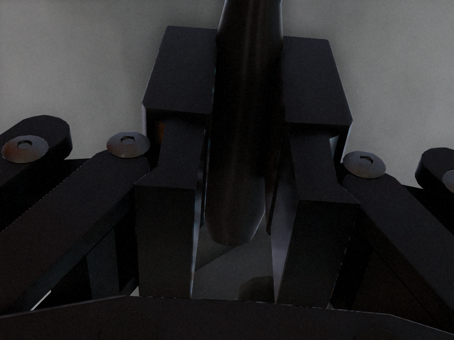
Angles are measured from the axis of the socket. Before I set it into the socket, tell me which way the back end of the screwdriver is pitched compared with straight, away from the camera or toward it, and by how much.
Away from the camera by 11°
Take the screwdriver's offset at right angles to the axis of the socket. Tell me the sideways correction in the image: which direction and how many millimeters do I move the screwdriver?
Right, 8 mm
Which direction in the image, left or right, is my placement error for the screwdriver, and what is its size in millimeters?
Left, 8 mm
